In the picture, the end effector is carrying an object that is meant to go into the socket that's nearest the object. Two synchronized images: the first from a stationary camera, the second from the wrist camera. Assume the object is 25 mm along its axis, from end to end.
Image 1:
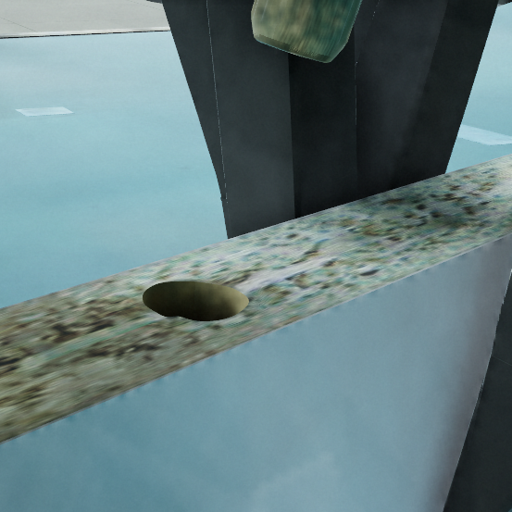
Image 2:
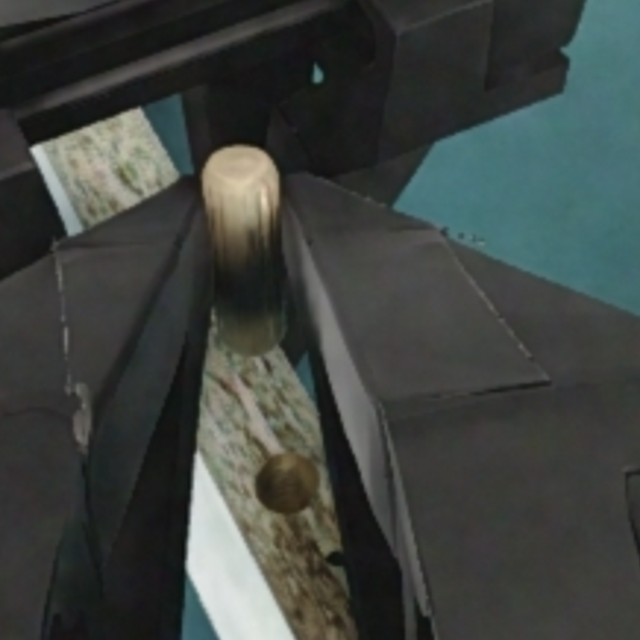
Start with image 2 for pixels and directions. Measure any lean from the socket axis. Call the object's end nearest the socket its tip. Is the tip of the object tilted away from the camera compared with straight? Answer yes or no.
no

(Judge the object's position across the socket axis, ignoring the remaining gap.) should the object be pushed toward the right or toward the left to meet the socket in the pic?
toward the right

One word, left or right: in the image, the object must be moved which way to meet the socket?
right

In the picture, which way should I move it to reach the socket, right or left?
right

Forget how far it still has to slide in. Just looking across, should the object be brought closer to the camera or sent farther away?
closer

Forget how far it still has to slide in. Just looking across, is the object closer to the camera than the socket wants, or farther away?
farther away
